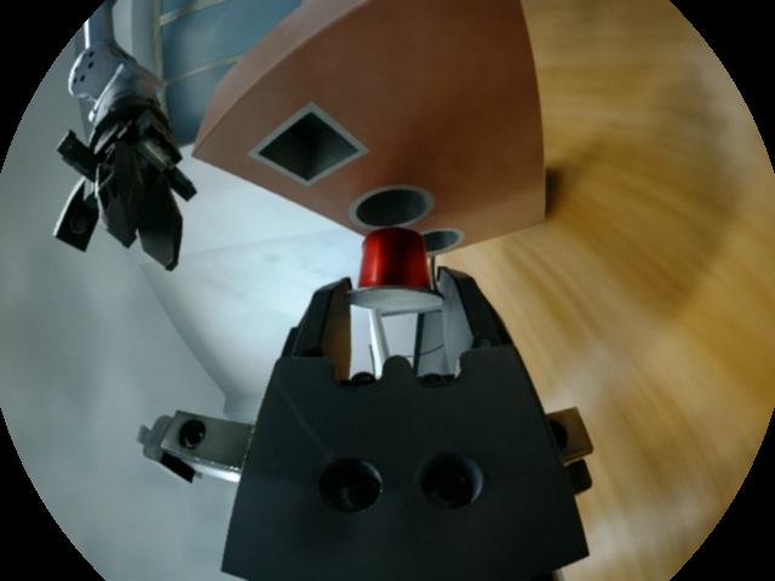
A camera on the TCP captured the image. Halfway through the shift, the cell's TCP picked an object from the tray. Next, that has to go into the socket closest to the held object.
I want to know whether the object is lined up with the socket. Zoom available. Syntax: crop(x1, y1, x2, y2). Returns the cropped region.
crop(310, 150, 470, 310)
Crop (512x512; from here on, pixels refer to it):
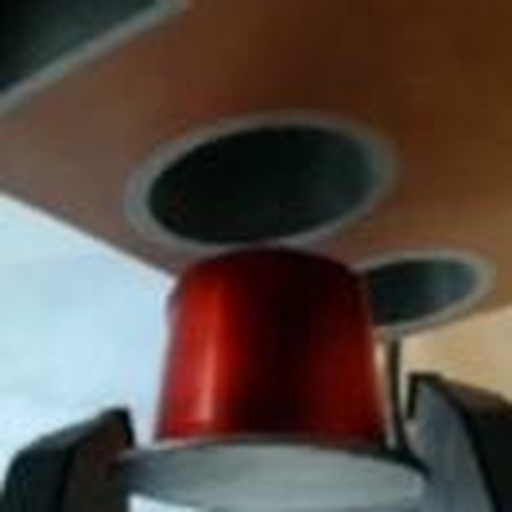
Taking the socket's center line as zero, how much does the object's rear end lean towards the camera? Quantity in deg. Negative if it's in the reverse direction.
1
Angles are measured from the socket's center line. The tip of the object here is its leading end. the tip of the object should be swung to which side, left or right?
left
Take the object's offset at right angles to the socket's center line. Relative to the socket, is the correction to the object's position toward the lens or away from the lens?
Toward the lens
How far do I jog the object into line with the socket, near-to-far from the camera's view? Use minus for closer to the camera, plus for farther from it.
-4.6 mm
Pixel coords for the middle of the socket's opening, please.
(262, 191)
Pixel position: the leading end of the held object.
(271, 263)
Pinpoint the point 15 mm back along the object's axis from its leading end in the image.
(269, 377)
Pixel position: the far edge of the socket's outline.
(271, 241)
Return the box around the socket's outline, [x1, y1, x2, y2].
[148, 126, 374, 244]
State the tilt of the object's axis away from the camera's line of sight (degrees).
64
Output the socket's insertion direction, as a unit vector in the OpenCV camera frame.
[-0.15, -0.96, 0.23]
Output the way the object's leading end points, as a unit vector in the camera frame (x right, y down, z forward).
[0.02, -0.97, 0.24]
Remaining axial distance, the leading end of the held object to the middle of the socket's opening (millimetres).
7.7 mm
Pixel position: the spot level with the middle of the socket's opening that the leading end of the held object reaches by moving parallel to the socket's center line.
(261, 209)
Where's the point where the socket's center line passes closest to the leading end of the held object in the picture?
(272, 246)
